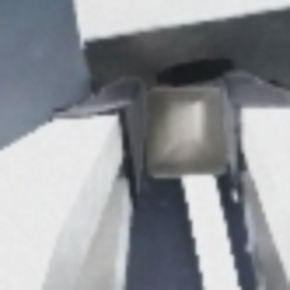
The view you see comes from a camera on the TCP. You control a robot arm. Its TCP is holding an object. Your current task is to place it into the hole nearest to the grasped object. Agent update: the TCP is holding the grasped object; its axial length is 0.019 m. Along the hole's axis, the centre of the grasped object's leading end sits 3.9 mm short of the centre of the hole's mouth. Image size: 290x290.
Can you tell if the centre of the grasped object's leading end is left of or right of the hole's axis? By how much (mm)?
left, 3.4 mm

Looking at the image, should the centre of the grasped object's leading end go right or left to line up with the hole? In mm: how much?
right, 3.4 mm

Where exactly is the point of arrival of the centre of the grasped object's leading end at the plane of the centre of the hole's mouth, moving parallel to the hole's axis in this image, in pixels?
(180, 75)

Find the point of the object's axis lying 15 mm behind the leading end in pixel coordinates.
(186, 155)

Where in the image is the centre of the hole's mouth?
(195, 72)

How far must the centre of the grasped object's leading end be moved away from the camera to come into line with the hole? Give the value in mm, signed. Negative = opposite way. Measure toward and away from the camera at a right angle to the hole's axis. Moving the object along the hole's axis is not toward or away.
+0.3

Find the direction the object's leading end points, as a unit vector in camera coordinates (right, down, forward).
[-0.05, -0.91, 0.40]

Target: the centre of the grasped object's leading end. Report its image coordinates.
(183, 90)

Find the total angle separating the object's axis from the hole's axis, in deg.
9°
